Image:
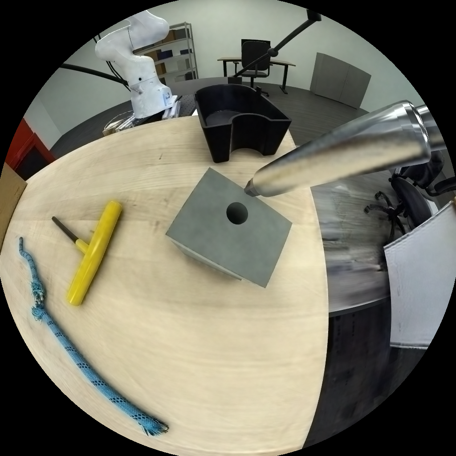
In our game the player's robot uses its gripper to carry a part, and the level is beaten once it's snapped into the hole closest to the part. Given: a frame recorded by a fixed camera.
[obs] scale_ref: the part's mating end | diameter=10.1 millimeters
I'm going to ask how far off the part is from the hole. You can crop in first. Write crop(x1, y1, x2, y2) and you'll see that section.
crop(190, 130, 310, 250)
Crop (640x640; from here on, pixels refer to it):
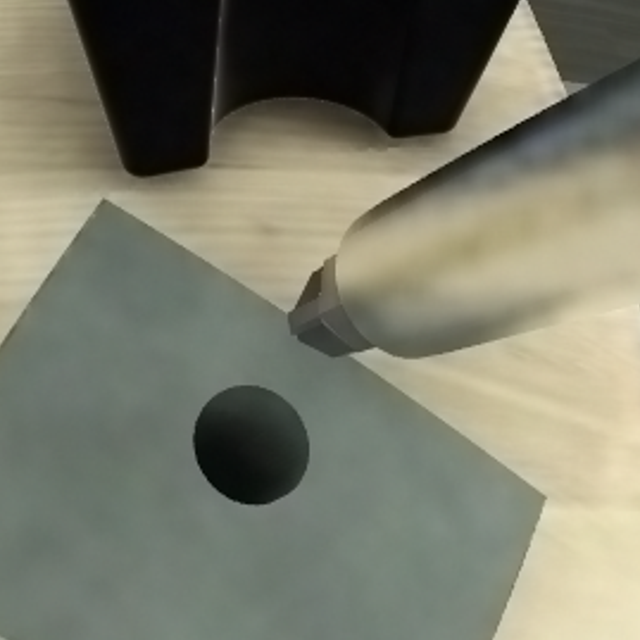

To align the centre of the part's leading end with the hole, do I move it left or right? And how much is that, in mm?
Right, 3 mm

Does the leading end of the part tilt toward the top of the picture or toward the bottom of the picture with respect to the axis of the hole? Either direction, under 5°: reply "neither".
Up

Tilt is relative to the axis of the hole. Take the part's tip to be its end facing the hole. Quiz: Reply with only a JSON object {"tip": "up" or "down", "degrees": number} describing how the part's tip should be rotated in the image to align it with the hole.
{"tip": "down", "degrees": 8.8}

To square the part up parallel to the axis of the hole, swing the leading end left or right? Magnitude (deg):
Right, 2.9°

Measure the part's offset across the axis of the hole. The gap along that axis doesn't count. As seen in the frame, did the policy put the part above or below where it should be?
Above

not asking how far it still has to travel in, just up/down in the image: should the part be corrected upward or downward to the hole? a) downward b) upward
a
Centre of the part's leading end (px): [301, 325]
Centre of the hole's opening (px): [252, 444]
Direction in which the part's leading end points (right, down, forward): [-0.34, -0.01, 0.94]
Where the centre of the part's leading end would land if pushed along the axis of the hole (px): [223, 394]
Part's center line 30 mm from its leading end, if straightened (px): [541, 122]
